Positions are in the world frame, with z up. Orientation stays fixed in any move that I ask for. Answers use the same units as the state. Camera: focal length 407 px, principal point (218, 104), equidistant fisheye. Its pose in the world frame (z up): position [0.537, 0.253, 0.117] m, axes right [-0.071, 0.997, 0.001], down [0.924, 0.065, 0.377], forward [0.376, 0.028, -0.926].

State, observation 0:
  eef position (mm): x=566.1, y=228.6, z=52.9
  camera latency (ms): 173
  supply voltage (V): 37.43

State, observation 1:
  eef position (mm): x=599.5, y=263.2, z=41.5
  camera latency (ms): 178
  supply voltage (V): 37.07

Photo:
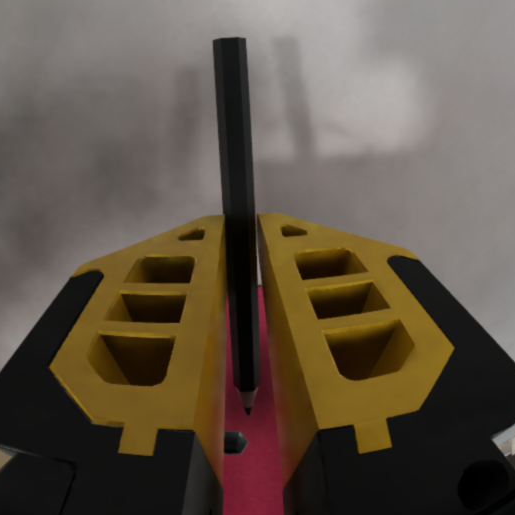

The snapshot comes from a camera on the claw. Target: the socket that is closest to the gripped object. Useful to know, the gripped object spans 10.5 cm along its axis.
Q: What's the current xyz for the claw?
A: x=599.5, y=263.2, z=41.5
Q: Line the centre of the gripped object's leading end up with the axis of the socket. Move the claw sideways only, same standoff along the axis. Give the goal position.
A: x=599.7, y=259.0, z=47.9
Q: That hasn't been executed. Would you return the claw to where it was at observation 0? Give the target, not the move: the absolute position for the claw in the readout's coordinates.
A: x=566.1, y=228.6, z=52.9
